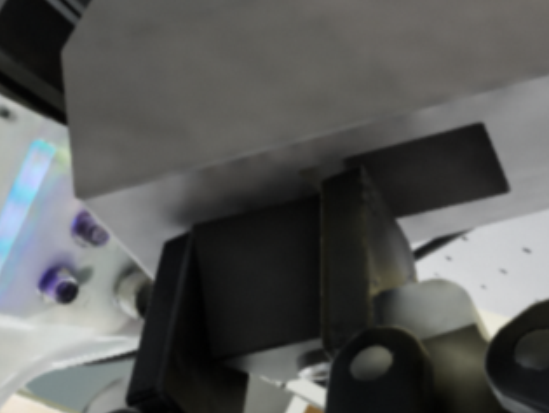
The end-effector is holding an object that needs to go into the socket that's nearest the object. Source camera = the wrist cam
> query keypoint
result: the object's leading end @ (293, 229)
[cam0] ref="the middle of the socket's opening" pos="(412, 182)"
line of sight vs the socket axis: 63°
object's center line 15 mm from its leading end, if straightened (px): (309, 304)
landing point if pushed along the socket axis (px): (290, 217)
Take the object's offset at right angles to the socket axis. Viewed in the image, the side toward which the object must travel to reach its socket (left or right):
Right
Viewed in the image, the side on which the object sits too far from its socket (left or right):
Left
